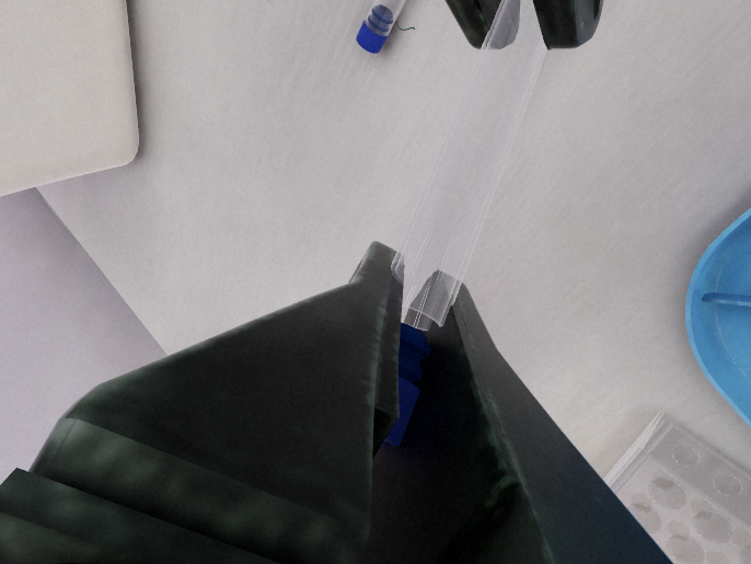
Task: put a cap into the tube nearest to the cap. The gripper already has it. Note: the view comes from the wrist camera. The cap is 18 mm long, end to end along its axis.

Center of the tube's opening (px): x=409, y=316
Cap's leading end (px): x=405, y=331
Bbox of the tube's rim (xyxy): [380, 302, 439, 330]
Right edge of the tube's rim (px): x=439, y=328
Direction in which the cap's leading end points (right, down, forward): [0.34, -0.87, 0.35]
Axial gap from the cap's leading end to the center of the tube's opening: 2.2 mm
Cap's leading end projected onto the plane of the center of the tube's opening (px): x=410, y=319
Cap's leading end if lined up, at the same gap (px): x=404, y=329
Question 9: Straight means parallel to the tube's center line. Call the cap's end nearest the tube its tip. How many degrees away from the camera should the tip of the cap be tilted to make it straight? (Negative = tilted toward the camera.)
-6°
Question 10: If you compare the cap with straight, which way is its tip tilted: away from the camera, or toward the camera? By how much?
Away from the camera, 6 degrees
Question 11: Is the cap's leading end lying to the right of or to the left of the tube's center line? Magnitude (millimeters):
0.3 mm right
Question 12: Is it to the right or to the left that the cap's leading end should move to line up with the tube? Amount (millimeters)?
0.3 mm left
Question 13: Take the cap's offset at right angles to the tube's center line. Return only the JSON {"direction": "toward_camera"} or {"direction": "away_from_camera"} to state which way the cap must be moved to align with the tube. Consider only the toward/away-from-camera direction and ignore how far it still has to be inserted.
{"direction": "toward_camera"}
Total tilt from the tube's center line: 6°
